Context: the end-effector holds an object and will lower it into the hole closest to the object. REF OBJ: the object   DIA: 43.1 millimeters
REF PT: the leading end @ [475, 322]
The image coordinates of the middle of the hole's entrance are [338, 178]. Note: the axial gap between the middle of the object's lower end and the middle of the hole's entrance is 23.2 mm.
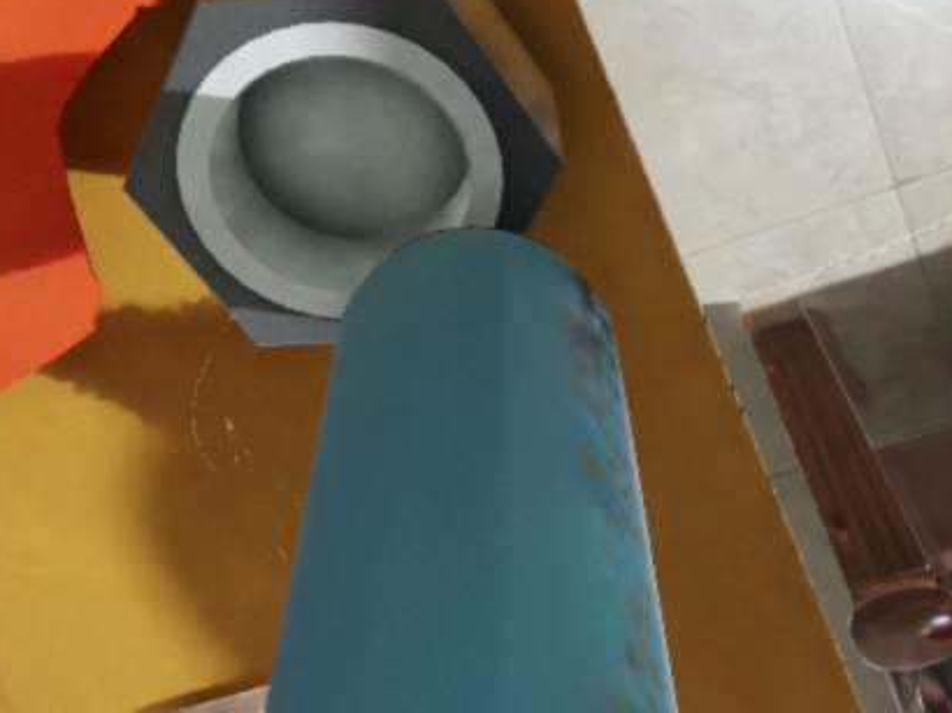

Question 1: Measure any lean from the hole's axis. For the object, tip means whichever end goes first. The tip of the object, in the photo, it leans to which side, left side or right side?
left
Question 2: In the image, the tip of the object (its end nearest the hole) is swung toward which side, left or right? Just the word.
left
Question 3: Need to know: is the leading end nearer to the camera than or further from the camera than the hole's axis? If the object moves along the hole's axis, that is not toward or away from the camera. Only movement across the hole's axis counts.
Further
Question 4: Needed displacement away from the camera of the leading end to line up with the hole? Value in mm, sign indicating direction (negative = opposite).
-8.4
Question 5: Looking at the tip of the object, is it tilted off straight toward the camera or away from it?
Toward
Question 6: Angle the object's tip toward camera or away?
away
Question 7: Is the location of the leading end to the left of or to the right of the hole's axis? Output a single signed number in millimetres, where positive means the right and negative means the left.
27.7
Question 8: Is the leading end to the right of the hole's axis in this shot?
Yes
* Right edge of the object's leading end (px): [593, 341]
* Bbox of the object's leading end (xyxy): [356, 223, 596, 411]
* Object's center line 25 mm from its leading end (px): [473, 450]
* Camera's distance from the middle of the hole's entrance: 16.8 cm
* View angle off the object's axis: 42°
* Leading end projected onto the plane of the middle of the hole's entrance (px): [478, 246]
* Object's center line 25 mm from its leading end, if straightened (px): [470, 434]
